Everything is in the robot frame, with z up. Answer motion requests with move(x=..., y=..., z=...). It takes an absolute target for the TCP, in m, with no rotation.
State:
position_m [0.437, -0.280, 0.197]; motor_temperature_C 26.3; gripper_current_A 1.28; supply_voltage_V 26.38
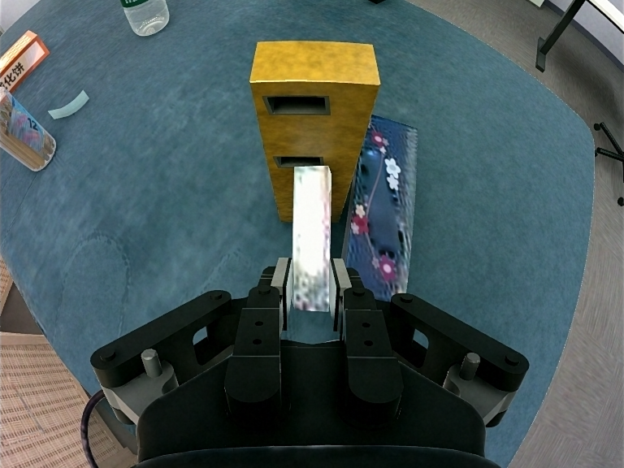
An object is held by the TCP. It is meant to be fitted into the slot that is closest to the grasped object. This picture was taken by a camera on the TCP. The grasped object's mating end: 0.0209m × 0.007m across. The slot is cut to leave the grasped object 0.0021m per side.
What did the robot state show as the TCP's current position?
[0.437, -0.280, 0.197]
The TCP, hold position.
move(x=0.437, y=-0.280, z=0.197)
